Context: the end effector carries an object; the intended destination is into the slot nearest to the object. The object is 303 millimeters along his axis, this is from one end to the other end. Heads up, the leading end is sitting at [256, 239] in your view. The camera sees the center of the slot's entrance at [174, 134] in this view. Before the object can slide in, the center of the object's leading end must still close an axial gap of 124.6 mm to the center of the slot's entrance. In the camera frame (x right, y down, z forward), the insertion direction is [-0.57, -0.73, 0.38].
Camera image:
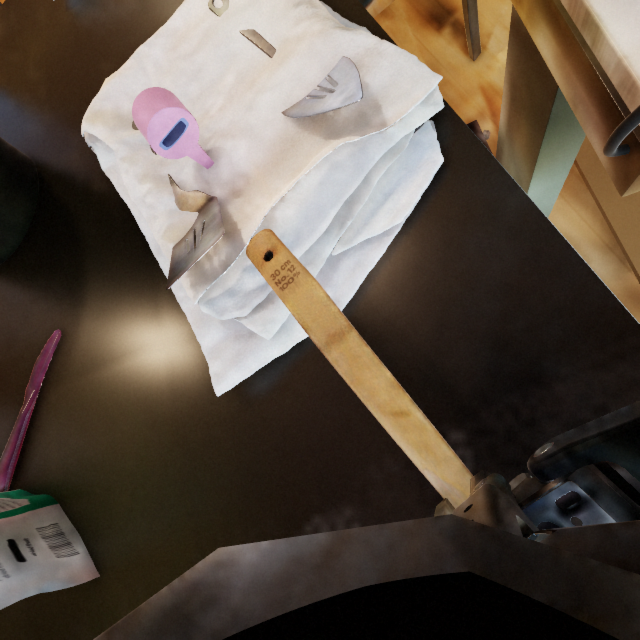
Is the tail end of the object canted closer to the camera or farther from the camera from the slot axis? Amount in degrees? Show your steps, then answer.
Leading end at [256, 239]
50 mm back along its center line: [297, 289]
If it were straight, that would be at [300, 295]
The difference has a component of 5.8 px closer to the camera
At about 0.85 px/mm, that's 5.8 / 0.85 = 6.8 mm
Its tail end leans asin(6.8 / 50) = 8° that way, so its leading end points farther from the camera
Answer: closer, 8°
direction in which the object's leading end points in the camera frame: [-0.55, -0.67, 0.51]
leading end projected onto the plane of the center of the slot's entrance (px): [175, 135]
